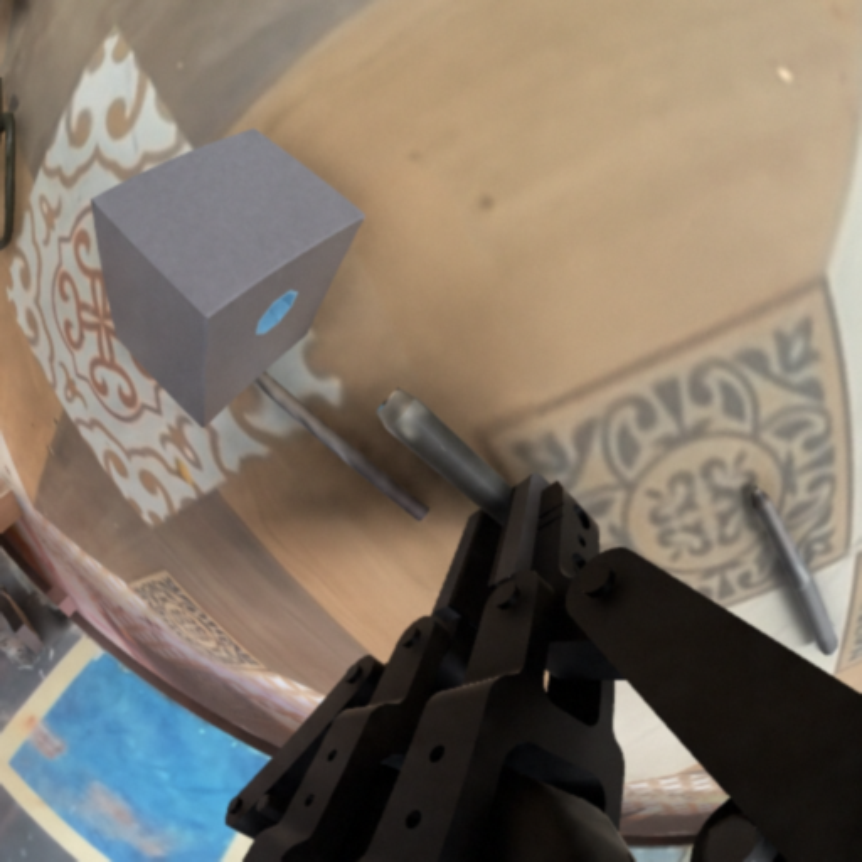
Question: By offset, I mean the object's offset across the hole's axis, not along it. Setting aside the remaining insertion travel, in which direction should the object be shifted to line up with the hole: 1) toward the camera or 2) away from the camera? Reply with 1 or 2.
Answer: 1

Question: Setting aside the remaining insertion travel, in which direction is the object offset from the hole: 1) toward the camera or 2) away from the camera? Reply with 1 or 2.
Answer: 2

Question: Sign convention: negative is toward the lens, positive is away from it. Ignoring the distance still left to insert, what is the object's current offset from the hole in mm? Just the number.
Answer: 10
